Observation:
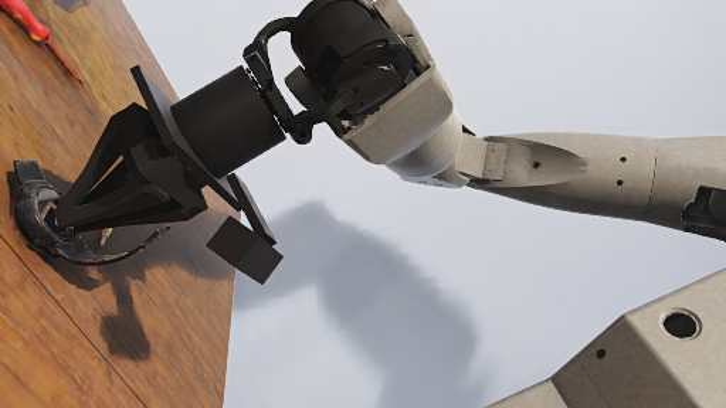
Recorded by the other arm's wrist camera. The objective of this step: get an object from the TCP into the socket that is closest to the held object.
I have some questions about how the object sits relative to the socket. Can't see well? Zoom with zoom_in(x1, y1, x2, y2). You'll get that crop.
zoom_in(10, 140, 160, 290)
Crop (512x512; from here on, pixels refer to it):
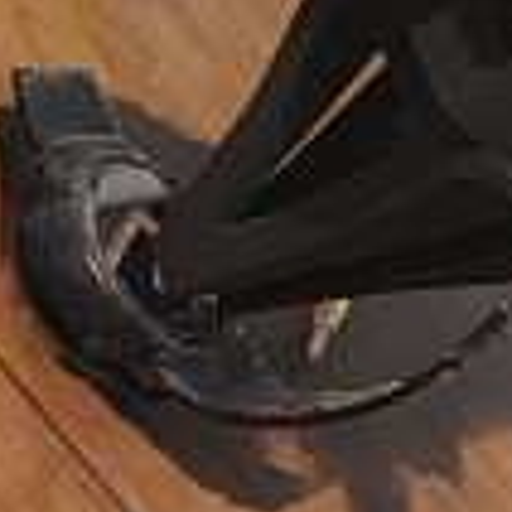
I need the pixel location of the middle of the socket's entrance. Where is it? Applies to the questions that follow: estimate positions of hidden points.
[163, 254]
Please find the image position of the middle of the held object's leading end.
[177, 270]
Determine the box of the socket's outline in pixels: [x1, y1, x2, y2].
[95, 171, 226, 336]
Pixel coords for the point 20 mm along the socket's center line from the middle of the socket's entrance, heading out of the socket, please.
[255, 211]
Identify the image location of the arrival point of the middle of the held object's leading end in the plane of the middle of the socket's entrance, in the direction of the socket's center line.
[159, 278]
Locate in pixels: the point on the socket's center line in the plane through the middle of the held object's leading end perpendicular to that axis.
[180, 246]
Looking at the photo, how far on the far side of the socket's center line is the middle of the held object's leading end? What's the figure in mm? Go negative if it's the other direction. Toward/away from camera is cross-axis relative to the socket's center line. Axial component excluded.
-5.9
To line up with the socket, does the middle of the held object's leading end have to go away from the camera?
yes
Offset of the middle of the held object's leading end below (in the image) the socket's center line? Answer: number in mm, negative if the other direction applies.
4.0
